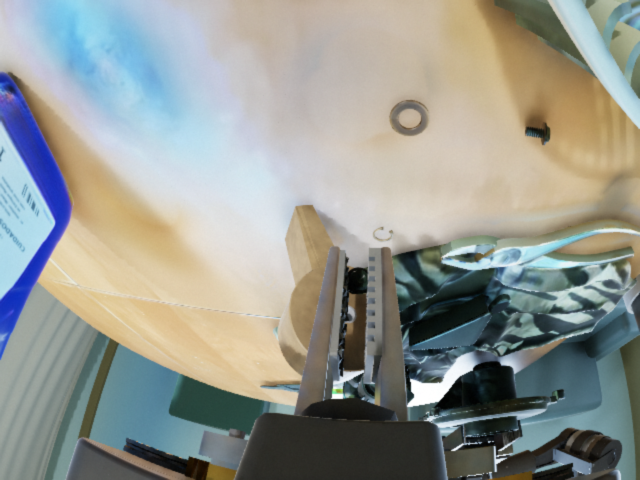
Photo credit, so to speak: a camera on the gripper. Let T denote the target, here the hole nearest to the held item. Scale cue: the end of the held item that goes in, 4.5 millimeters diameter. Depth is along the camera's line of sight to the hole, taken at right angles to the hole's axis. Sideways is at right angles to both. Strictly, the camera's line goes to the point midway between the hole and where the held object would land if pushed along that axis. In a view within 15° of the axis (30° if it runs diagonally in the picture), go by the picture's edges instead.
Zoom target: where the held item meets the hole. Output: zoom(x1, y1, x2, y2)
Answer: zoom(300, 240, 400, 340)
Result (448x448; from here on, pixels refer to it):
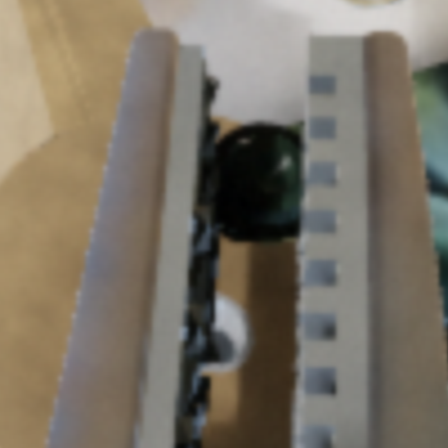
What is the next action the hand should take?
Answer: Swing the held item's rear end 11.8° away from the camera, pivoting on its leading end. Move the held item 4.7 mm right. Then guide it straight in.
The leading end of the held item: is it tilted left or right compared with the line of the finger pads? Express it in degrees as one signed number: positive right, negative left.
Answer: -14.5
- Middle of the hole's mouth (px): (212, 331)
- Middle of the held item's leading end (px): (239, 218)
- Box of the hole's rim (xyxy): [178, 299, 245, 364]
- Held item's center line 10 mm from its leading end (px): (269, 177)
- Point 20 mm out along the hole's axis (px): (296, 238)
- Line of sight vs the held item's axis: 23.5°
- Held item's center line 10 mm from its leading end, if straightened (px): (284, 160)
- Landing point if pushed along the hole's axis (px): (173, 300)
